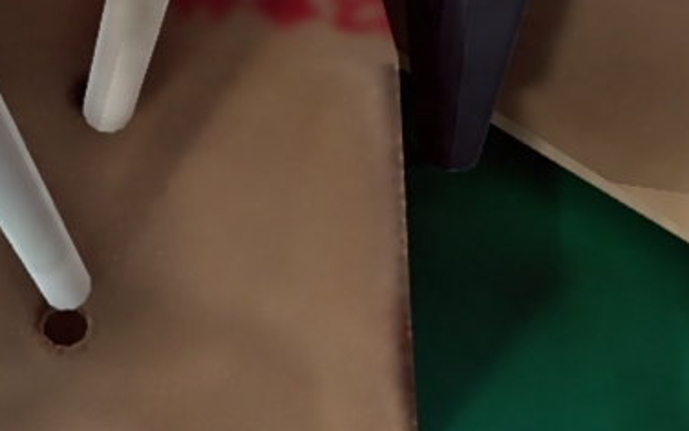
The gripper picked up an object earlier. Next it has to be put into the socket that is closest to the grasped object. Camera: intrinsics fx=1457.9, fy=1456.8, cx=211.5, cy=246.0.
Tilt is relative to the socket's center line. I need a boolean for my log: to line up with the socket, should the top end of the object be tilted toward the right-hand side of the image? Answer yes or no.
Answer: yes

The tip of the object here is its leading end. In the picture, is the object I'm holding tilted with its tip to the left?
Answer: No

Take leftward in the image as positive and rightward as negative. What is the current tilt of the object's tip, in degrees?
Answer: -6.8°

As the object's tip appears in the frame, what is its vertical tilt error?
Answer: Tip tilted down

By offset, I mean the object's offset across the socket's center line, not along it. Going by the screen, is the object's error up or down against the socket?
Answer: The error is up on the screen.

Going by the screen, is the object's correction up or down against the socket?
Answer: The correction is down on the screen.
